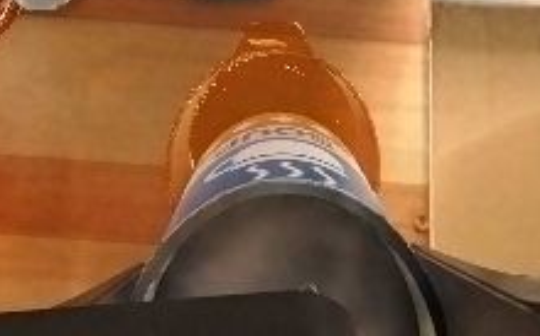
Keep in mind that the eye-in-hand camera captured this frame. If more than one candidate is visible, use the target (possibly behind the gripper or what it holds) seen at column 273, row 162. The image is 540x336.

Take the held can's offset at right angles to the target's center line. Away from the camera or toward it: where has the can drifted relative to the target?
Away from it
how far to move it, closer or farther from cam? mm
closer, 11 mm
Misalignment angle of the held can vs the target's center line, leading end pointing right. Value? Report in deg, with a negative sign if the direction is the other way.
0.1
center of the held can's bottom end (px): x=277, y=218
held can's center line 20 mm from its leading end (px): x=278, y=244
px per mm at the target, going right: 2.6
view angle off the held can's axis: 18.8°
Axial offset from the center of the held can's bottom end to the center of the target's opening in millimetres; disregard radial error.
Unclear from this far: roughly 5 to 29 mm. A closer look would settle it.
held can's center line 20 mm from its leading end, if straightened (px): x=278, y=245
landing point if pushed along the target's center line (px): x=275, y=193
